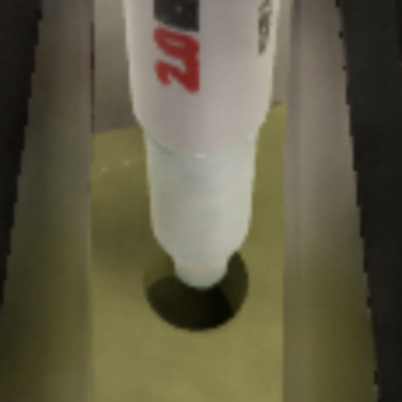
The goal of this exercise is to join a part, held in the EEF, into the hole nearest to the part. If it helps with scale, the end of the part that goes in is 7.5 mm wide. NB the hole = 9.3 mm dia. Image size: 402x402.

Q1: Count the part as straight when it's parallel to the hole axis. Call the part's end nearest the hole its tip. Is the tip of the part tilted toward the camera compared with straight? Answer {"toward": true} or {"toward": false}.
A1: {"toward": true}

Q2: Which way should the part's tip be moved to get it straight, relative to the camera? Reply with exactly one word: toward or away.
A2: away

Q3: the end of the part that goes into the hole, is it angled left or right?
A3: right

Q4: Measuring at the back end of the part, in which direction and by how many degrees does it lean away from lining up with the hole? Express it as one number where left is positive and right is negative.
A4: +6°
